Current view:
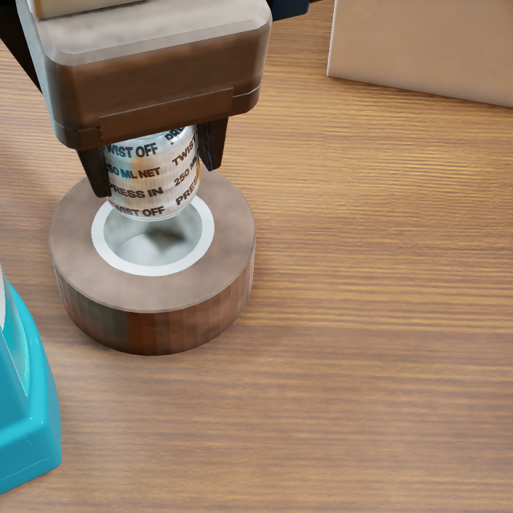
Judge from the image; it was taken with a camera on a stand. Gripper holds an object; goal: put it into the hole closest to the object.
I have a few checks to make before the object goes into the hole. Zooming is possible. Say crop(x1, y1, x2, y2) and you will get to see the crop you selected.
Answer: crop(30, 120, 230, 320)
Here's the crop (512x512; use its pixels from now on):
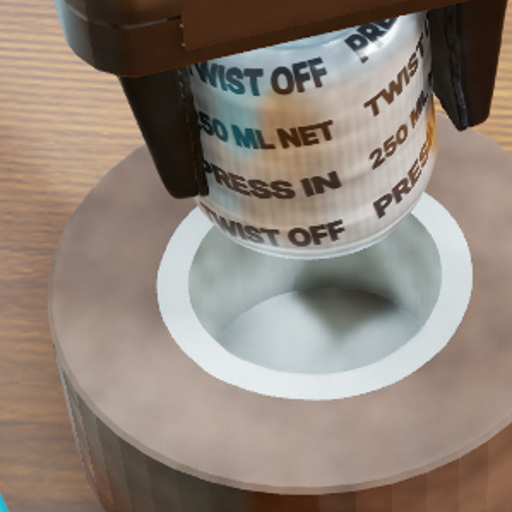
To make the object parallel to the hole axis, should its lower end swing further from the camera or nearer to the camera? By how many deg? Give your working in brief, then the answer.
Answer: Lower end at [311, 167]
20 mm back along its center line: [301, 67]
If it were straight, that would be at [303, 53]
The difference has a component of 12.8 px nearer to the camera
At about 5.69 px/mm, that's 12.8 / 5.69 = 2.2 mm
Its top leans asin(2.2 / 20) = 6° that way, so its lower end points further from the camera
So: nearer, 6°
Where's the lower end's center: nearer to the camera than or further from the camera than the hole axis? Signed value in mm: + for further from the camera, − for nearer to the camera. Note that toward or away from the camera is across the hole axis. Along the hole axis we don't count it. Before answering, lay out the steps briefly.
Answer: Lower end at [311, 167], hole at [315, 275]
Gap along the axis ≈ 14.9 mm
Pushed straight in, it lands at [317, 243]
Its miss has a component of 31.5 px further from the camera
Scale that way ≈ 5.6 px/mm
Offset = 31.5 / 5.6 = 5.6 mm
So: 5.6
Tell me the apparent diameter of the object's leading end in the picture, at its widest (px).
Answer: 242 px
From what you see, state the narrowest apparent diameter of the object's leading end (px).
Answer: 189 px
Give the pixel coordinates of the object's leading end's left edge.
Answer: [189, 176]
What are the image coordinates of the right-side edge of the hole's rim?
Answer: [442, 267]
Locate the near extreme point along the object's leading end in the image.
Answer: [319, 266]
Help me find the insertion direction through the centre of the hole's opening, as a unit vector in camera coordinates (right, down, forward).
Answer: [-0.05, 0.63, 0.78]
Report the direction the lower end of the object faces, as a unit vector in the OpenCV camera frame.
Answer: [-0.04, 0.53, 0.84]
